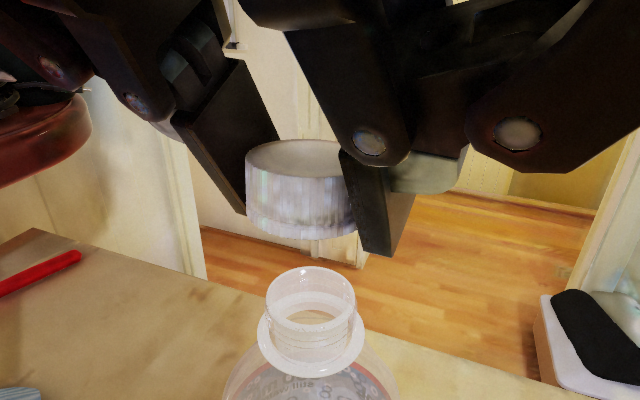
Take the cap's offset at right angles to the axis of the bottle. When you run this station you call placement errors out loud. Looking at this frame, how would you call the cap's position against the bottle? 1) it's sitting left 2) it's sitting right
1
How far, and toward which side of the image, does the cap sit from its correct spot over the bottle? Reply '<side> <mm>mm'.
left 0.7mm
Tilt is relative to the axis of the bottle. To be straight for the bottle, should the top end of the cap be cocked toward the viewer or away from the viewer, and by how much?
Toward the viewer, 5°
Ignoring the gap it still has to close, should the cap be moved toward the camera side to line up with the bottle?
Yes
